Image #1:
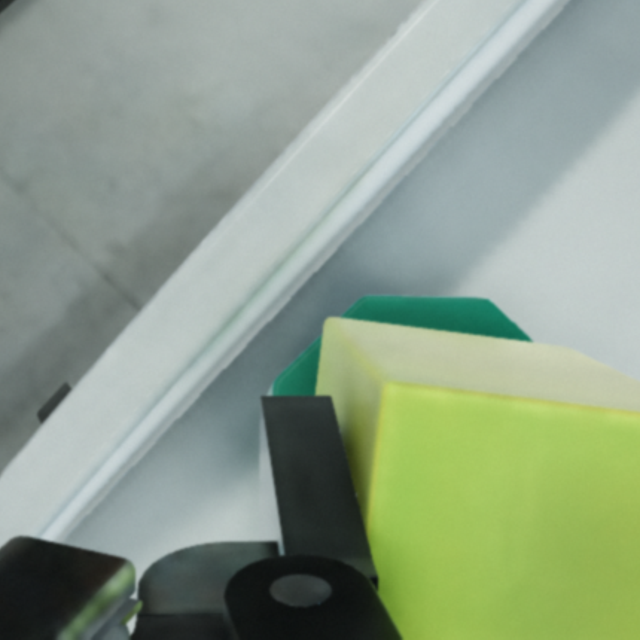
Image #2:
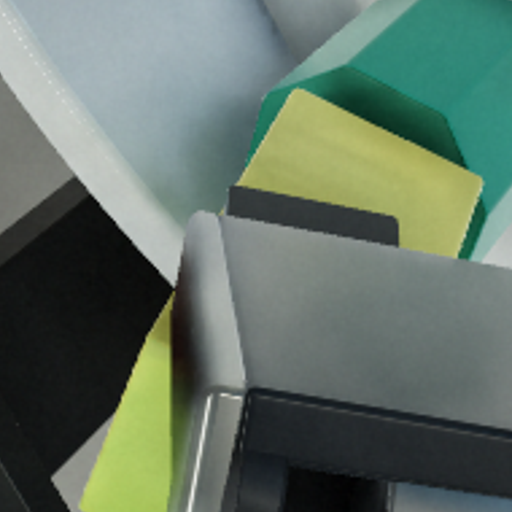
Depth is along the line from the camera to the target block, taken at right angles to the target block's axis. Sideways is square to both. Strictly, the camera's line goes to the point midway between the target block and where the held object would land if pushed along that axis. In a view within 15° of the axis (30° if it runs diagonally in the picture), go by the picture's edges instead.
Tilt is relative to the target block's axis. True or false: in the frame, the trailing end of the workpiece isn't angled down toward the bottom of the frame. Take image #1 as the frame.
False
